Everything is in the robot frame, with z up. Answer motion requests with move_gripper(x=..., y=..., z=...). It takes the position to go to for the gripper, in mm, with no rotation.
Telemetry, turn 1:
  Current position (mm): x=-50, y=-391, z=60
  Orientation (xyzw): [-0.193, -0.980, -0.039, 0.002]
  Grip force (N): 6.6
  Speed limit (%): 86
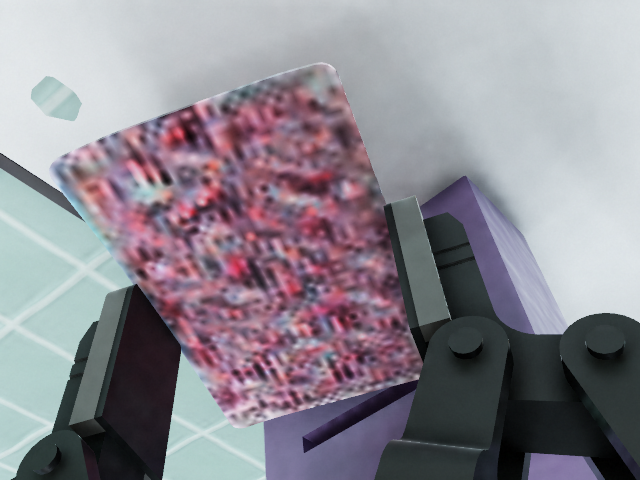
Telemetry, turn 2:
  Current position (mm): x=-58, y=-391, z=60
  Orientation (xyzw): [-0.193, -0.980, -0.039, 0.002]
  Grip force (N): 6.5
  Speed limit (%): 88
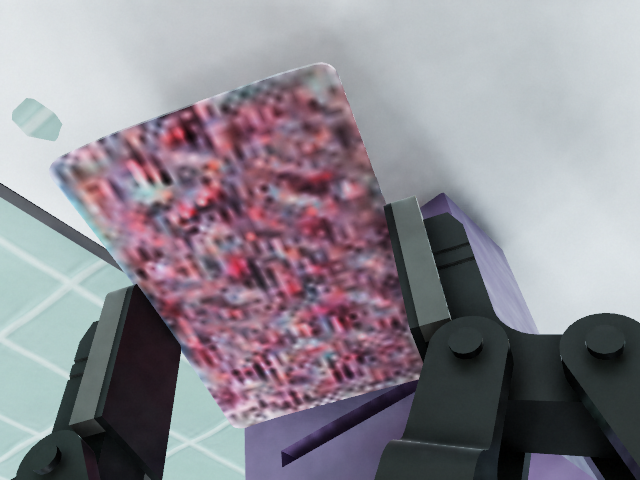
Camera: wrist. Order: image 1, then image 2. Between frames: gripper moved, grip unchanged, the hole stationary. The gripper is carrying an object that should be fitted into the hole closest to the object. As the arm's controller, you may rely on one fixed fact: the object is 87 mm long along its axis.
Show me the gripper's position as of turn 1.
x=-50, y=-391, z=60
